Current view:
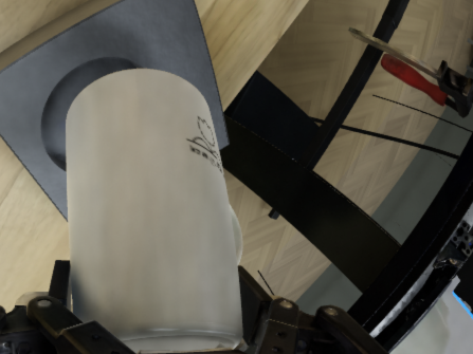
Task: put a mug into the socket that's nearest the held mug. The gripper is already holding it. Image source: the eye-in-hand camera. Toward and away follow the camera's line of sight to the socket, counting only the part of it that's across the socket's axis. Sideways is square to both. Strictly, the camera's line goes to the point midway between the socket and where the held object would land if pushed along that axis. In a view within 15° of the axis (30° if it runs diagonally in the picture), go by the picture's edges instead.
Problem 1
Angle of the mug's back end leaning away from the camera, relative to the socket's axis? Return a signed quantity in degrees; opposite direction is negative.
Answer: -4

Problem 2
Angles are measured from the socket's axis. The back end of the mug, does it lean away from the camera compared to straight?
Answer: No

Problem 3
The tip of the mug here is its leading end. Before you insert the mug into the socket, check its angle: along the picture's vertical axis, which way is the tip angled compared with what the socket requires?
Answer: Up

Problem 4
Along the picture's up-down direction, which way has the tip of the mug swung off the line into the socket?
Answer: Upward

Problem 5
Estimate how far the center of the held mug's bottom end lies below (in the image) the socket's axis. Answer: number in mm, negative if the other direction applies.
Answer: -11

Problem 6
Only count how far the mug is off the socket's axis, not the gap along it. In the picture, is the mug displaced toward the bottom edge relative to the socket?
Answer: No

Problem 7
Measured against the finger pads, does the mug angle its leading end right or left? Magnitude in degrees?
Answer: 1 degree left
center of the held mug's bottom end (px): (138, 126)
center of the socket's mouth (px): (104, 120)
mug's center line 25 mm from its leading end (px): (142, 158)
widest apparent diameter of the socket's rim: 131 px
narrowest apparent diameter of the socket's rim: 109 px
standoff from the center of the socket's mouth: 33 mm
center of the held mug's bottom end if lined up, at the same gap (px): (129, 142)
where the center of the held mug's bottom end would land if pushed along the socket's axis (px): (112, 106)
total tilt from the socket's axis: 29 degrees
